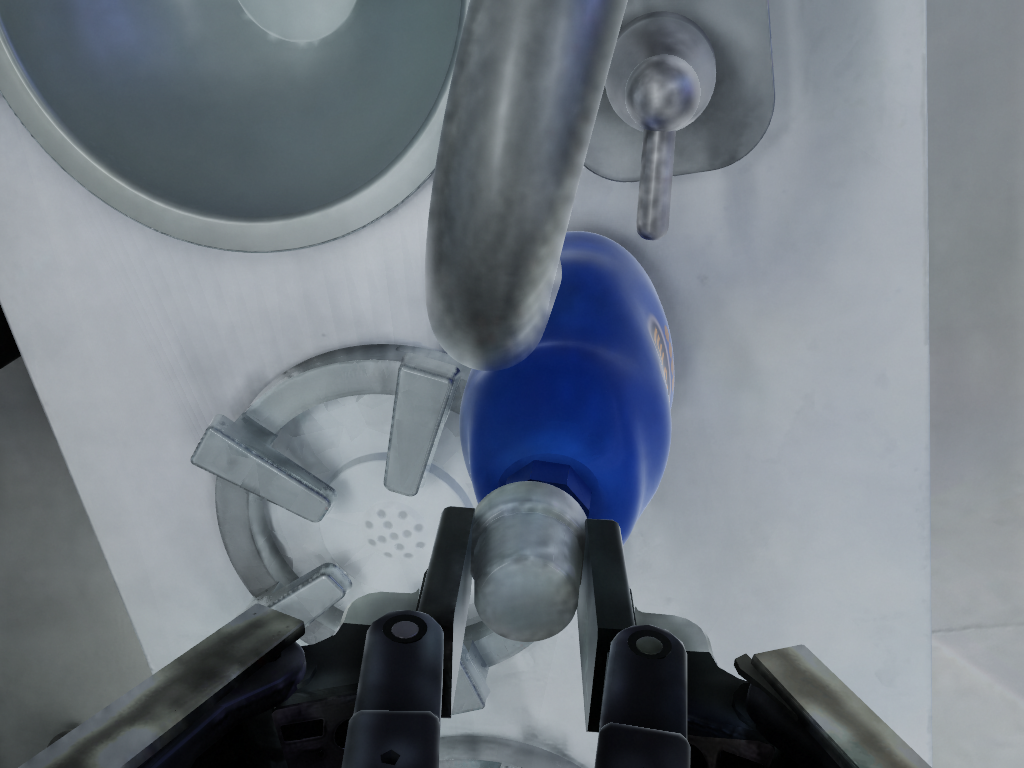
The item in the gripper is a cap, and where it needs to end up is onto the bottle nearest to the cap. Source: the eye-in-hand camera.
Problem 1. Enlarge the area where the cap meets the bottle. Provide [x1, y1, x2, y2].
[410, 430, 590, 610]
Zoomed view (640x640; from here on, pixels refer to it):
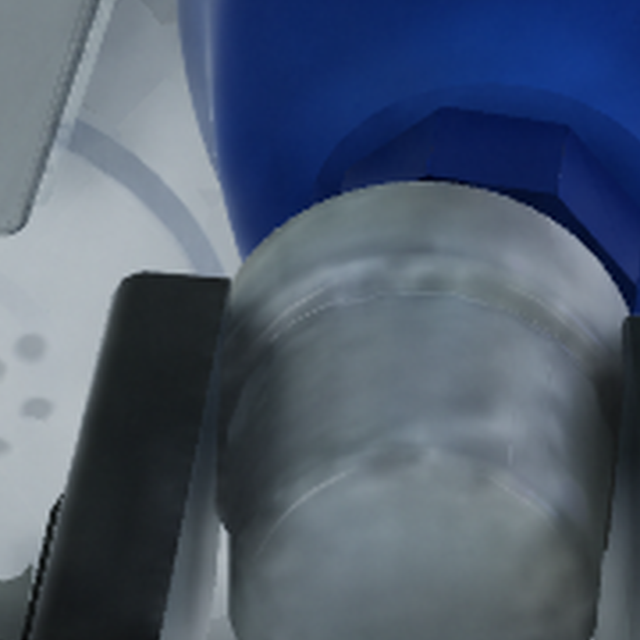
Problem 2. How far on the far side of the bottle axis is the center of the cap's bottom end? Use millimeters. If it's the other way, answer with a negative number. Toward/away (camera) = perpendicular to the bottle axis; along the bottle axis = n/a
0
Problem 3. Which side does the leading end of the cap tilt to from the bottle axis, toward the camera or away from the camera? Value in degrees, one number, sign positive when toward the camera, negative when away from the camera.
-2
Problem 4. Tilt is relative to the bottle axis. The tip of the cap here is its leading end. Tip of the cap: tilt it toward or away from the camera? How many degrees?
Toward, 2°
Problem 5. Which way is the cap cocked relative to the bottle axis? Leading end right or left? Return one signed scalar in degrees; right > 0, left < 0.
-6
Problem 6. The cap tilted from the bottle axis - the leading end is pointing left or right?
left
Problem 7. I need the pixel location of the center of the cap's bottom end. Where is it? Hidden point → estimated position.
(423, 364)
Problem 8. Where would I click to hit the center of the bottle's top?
(473, 317)
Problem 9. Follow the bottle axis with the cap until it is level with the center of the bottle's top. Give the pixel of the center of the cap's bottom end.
(435, 315)
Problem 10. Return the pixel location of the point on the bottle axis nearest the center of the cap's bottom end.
(462, 367)
